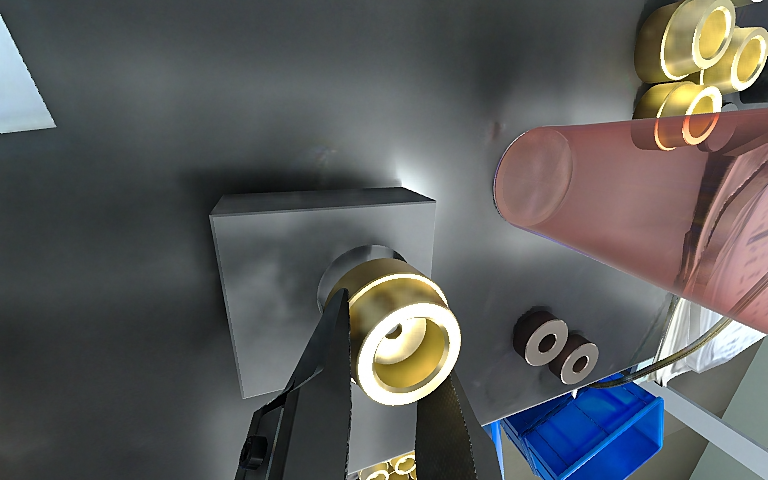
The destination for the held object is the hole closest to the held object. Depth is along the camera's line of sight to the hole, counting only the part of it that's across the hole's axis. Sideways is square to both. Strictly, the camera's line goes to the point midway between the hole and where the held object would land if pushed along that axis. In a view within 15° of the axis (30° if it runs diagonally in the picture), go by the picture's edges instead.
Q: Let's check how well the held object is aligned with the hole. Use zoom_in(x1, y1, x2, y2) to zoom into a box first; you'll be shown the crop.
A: zoom_in(250, 210, 480, 440)
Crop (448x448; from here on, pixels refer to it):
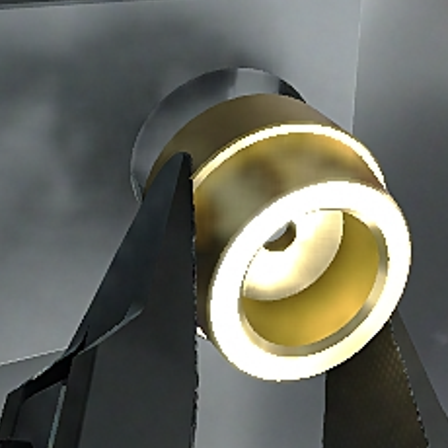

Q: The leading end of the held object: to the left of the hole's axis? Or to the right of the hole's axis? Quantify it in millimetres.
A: left, 0.3 mm

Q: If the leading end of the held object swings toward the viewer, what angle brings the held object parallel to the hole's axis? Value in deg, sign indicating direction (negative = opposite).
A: 3

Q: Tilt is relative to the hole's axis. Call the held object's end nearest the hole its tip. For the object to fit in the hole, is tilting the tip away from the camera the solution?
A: No

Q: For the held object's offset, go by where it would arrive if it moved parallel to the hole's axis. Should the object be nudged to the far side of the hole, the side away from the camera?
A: Yes

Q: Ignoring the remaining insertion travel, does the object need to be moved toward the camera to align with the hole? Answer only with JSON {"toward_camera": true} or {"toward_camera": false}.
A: {"toward_camera": false}

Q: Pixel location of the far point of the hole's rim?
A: [268, 223]

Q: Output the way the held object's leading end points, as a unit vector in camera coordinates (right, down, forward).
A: [-0.37, -0.25, 0.89]

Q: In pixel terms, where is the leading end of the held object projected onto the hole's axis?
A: [258, 207]

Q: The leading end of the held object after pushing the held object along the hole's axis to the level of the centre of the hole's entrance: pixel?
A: [220, 149]

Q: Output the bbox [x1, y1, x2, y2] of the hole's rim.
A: [131, 68, 316, 242]

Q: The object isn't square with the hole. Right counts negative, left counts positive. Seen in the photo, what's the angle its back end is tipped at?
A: -4°

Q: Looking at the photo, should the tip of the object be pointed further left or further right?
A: It should be pointed further right.

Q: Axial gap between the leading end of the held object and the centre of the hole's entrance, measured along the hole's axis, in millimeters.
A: 19.2 mm

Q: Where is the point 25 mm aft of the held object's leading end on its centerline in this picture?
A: [310, 276]

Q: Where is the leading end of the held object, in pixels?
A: [250, 197]

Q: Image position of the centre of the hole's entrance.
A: [228, 158]
